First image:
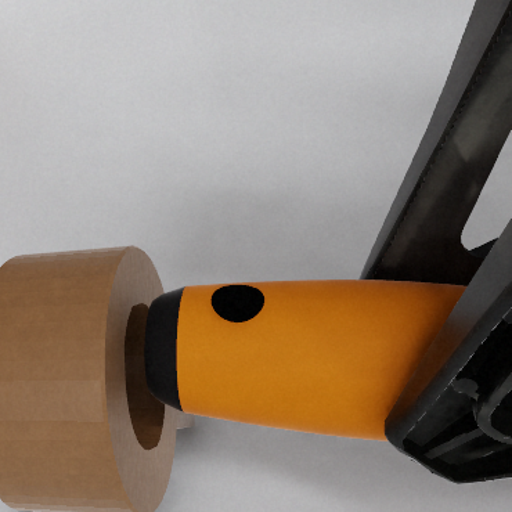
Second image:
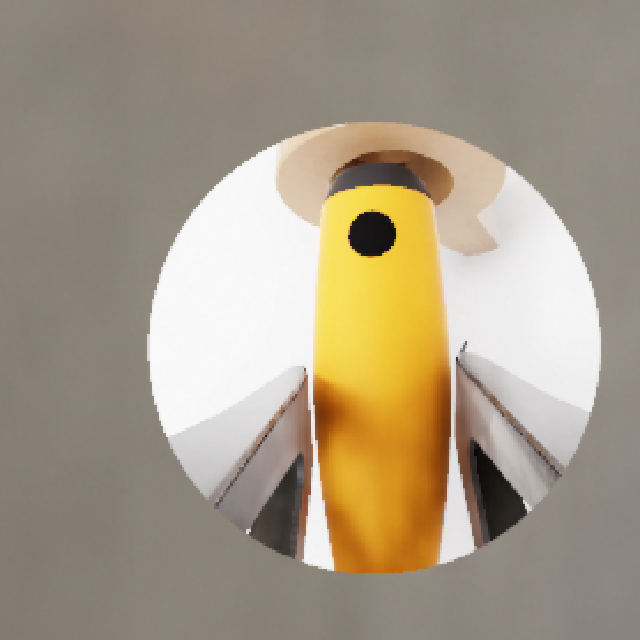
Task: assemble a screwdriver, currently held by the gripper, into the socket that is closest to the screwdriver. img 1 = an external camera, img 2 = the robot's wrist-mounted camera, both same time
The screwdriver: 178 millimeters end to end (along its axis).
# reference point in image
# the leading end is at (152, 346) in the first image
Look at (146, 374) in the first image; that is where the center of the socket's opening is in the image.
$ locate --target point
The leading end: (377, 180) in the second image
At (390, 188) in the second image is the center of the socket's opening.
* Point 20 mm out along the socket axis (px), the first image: (250, 372)
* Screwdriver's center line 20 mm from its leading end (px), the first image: (265, 352)
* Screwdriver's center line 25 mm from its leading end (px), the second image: (379, 299)
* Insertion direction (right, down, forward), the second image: [-0.02, -0.94, 0.33]
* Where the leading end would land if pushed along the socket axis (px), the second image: (376, 163)
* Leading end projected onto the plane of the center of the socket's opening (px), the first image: (131, 347)
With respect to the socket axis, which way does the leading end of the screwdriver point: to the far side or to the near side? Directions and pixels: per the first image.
Near side
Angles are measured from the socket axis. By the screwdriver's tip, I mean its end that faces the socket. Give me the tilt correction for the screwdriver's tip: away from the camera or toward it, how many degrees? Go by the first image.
Away from the camera, 4°
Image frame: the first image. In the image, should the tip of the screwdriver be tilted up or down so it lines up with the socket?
down
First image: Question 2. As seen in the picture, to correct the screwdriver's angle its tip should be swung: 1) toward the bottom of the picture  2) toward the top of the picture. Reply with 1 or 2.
1
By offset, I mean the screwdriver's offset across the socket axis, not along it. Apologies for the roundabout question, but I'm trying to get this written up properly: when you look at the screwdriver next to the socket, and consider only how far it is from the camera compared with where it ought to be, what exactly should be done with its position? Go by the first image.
Move it farther from the camera
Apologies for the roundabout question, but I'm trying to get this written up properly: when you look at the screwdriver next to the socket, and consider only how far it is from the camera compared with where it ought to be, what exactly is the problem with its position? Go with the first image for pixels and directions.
It's too close to the camera
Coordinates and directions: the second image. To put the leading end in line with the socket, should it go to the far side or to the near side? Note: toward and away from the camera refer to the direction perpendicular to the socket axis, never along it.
Far side
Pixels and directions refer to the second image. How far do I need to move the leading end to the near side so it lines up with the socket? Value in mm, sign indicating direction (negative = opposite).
-10.0
